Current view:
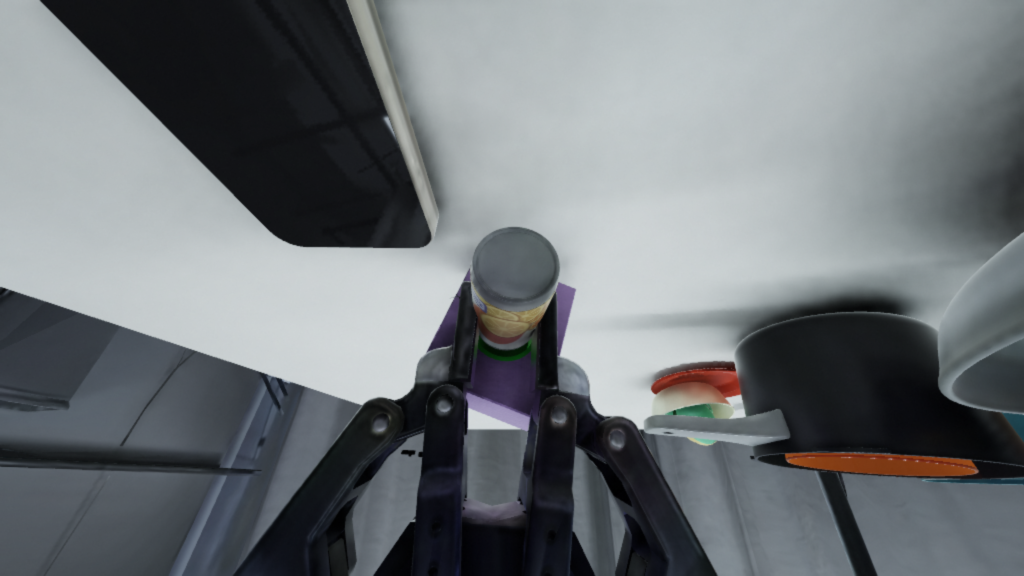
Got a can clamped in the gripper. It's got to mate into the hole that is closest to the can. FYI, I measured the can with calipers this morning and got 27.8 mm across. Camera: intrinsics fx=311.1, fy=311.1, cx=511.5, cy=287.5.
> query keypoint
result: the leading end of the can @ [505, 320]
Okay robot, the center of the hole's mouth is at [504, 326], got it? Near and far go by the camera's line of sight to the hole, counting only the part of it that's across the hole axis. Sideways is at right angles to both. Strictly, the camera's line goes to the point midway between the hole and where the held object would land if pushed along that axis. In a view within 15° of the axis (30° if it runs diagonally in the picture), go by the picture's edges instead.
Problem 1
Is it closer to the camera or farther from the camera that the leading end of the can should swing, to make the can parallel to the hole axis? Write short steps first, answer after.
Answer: Leading end at [505, 320]
50 mm back along its center line: [516, 263]
If it were straight, that would be at [538, 251]
The difference has a component of 18.5 px closer to the camera
At about 2.53 px/mm, that's 18.5 / 2.53 = 7.3 mm
Its tail end leans asin(7.3 / 50) = 8° that way, so its leading end points farther from the camera
=> Closer

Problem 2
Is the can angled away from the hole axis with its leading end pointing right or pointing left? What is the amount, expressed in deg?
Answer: 5° right

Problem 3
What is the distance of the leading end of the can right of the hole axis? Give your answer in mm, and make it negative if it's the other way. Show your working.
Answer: Leading end at [505, 320], hole at [504, 326]
Gap along the axis ≈ 6.4 mm
Pushed straight in, it lands at [502, 326]
Its miss has a component of 1.4 px left
Scale that way ≈ 2.18 px/mm
Offset = 1.4 / 2.18 = 0.6 mm
=> -0.6

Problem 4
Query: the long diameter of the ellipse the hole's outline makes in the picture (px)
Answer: 62

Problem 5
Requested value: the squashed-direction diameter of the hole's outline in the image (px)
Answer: 56

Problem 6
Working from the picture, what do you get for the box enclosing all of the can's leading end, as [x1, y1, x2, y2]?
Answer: [475, 293, 535, 350]

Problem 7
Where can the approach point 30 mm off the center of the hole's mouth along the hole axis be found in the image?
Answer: [520, 294]

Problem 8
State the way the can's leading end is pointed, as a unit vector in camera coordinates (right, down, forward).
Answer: [-0.08, 0.44, 0.90]
